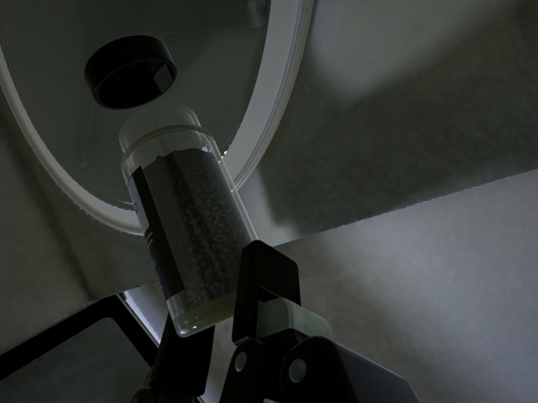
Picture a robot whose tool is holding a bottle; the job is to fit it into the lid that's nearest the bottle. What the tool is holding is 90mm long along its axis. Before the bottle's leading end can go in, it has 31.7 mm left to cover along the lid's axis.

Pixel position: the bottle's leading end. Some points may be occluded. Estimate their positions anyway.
[160, 133]
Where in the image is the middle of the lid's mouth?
[137, 86]
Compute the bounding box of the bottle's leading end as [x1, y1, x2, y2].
[119, 102, 197, 157]
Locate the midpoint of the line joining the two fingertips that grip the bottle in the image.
[229, 279]
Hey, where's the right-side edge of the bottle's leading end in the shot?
[197, 119]
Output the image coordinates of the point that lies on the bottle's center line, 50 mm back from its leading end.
[197, 227]
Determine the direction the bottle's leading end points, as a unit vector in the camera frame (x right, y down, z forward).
[-0.38, -0.89, 0.25]
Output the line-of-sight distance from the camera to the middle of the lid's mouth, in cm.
18.0 cm
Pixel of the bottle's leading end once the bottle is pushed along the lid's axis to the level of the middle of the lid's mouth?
[130, 69]
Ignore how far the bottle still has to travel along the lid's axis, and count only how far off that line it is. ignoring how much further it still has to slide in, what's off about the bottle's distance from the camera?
it's too close
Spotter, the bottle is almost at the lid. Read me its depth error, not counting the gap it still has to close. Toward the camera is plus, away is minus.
+16.6 mm
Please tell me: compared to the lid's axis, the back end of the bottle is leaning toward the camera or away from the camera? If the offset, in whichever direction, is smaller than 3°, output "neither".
Toward
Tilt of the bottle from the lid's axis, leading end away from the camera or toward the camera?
Away
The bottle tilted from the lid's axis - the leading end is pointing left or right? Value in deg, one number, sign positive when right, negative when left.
3
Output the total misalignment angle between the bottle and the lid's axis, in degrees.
18°
